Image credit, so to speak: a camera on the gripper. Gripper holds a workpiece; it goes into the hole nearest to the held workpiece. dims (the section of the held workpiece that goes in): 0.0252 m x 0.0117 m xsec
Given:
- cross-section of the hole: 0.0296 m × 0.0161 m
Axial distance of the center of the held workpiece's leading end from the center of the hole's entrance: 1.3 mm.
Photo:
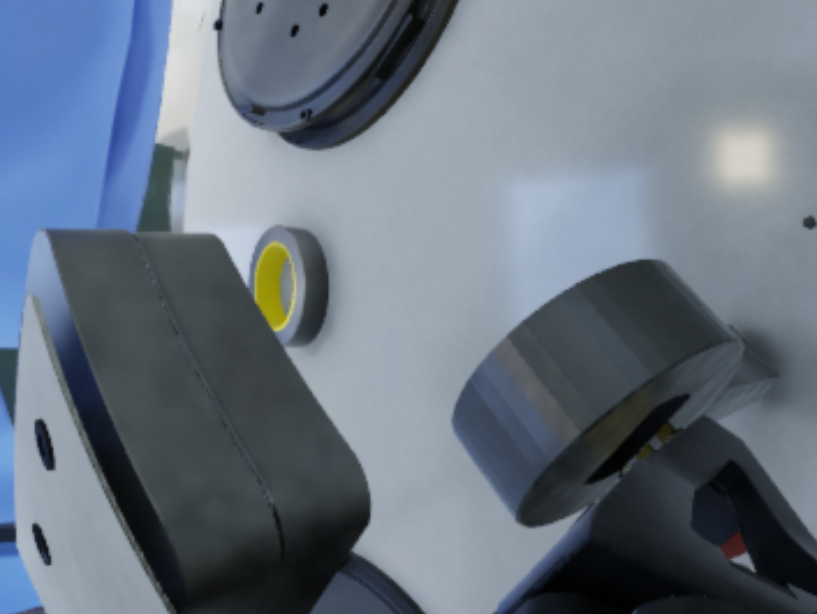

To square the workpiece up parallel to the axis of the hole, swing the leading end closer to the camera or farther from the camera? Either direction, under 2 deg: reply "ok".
Farther
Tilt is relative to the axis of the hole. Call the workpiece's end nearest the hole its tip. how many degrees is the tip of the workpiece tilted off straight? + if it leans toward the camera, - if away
+5.1°
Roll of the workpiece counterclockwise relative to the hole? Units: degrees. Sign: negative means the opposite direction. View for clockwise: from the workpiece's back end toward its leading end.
+8.2
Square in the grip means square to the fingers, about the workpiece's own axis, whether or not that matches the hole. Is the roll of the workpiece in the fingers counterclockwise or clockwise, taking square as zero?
Counterclockwise
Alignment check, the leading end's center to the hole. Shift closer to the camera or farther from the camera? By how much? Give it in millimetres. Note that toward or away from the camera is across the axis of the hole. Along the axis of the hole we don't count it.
Hard to tell from this view: somewhere between 7.0 mm closer and 4.0 mm farther. A closer look or another angle would help.
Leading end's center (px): [641, 450]
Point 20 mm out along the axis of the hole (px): [698, 510]
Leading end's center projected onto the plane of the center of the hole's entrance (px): [638, 445]
